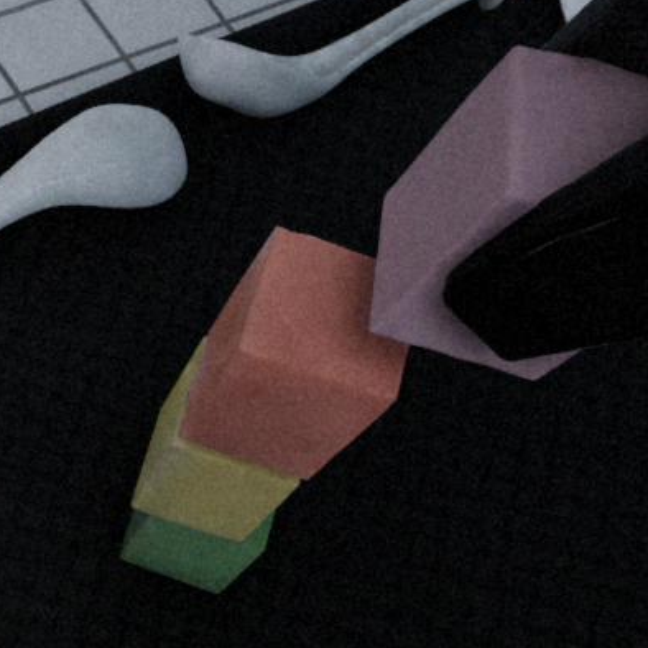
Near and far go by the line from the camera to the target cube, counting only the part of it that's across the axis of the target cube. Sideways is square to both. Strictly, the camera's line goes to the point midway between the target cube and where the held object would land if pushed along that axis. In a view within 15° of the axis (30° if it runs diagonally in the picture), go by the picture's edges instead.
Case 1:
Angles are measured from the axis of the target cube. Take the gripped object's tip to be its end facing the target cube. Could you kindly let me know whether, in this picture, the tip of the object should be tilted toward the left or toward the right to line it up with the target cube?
The tip should be tilted toward the right.
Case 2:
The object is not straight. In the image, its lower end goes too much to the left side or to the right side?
left
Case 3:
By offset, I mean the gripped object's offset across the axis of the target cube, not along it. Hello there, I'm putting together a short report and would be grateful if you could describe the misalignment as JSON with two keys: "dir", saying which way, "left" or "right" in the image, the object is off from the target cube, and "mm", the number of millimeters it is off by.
{"dir": "right", "mm": 15.5}
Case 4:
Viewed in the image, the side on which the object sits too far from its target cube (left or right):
Right
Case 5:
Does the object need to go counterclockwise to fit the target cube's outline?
No
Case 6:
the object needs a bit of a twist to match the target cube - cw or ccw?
cw
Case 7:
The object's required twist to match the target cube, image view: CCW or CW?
CW
